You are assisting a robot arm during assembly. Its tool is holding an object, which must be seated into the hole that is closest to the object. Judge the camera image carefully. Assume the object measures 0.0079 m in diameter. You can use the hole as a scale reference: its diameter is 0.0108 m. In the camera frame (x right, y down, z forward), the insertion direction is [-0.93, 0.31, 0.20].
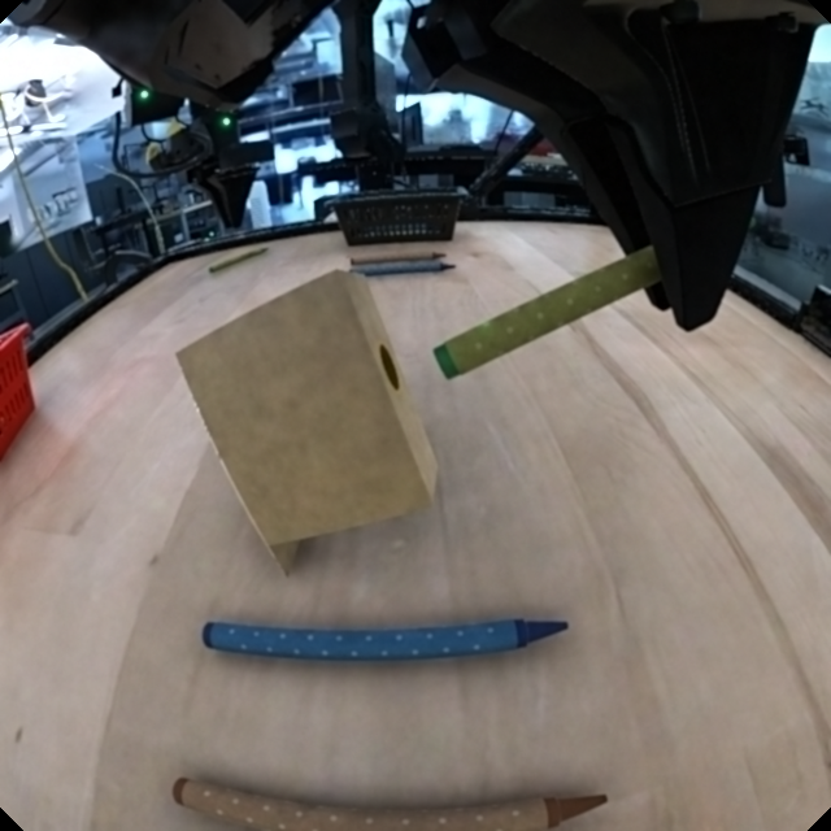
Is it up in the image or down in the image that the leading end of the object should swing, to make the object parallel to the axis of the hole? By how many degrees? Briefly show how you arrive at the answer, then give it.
Leading end at (440,365)
50 mm back along its center line: (639,270)
If it were straight, that would be at (652,296)
The difference has a component of 28.8 px up in the image
At about 4.53 px/mm, that's 28.8 / 4.53 = 6.4 mm
Its back end leans asin(6.4 / 50) = 7° that way, so its leading end points down in the image
Final answer: Up, 7°

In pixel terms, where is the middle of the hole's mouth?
(389,367)

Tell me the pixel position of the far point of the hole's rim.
(394,365)

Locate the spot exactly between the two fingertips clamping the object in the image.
(684,304)

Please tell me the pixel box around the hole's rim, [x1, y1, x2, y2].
[379, 344, 399, 390]

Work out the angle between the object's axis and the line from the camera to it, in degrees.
86°

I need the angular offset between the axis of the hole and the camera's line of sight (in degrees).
77°

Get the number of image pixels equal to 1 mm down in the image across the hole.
4.6

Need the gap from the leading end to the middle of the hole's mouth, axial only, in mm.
10.7 mm

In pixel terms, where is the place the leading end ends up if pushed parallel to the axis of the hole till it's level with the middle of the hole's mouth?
(393,381)

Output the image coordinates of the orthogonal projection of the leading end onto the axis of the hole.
(435,350)

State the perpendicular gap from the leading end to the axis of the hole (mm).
3.4 mm
